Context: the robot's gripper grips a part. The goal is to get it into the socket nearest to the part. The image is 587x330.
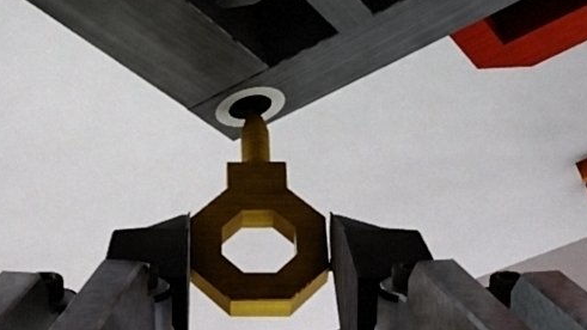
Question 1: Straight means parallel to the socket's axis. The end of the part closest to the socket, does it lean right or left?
It leans right.
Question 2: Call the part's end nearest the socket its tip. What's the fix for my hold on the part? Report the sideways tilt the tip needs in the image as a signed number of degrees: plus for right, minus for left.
-11°
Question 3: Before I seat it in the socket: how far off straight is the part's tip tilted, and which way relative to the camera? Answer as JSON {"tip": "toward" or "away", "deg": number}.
{"tip": "away", "deg": 12}
